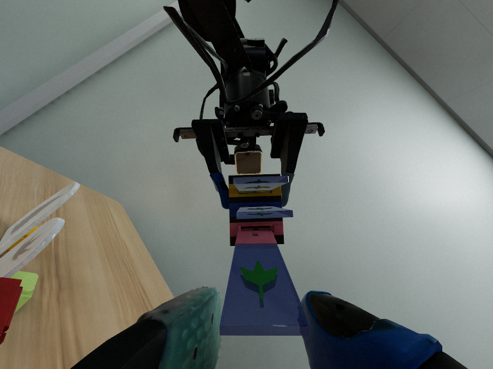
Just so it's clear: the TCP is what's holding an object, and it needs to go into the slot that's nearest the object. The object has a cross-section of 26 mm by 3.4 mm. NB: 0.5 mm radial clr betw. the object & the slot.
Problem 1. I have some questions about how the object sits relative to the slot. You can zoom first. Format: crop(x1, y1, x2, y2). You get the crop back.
crop(170, 199, 340, 369)
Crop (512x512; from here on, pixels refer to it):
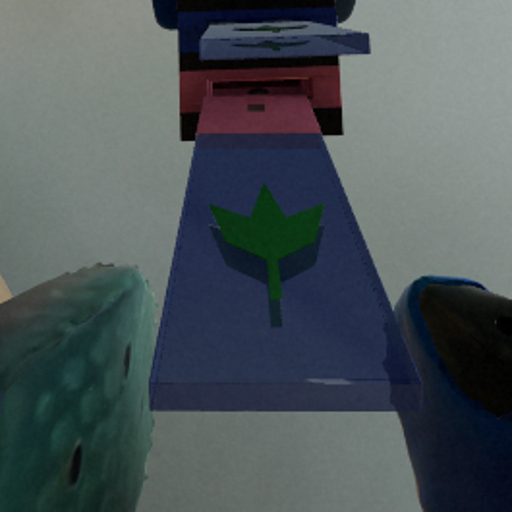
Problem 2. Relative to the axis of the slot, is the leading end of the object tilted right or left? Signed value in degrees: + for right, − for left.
1
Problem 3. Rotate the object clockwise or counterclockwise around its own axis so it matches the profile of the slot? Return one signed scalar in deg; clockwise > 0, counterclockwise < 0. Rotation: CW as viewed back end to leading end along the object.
-1
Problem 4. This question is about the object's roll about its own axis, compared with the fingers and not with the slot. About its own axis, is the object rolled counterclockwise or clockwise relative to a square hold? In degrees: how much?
0°
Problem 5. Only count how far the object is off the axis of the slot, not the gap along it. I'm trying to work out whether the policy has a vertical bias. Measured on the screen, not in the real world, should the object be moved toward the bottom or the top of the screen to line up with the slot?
Top
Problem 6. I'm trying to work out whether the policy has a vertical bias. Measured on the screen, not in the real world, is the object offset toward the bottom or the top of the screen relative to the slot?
Bottom
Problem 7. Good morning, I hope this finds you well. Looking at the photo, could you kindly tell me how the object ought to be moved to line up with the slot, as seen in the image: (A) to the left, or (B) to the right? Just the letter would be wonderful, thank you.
B
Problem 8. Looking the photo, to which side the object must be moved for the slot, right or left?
Right
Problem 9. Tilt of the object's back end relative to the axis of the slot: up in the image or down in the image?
Down
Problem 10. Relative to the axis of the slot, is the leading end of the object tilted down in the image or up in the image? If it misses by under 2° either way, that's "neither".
Up
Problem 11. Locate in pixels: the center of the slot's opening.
(260, 88)
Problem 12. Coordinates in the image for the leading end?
(255, 101)
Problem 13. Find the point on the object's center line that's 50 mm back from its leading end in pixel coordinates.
(267, 225)
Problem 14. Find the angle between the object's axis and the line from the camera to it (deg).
21°
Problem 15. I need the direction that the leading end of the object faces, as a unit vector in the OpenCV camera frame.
[0.01, -0.06, 1.00]
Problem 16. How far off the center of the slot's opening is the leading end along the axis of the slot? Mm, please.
Hard to tell when looking along the axis: probably 1 to 16 mm. A side view would settle it.
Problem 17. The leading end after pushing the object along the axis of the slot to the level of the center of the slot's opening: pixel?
(253, 94)
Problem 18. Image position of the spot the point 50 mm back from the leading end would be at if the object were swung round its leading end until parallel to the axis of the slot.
(272, 169)
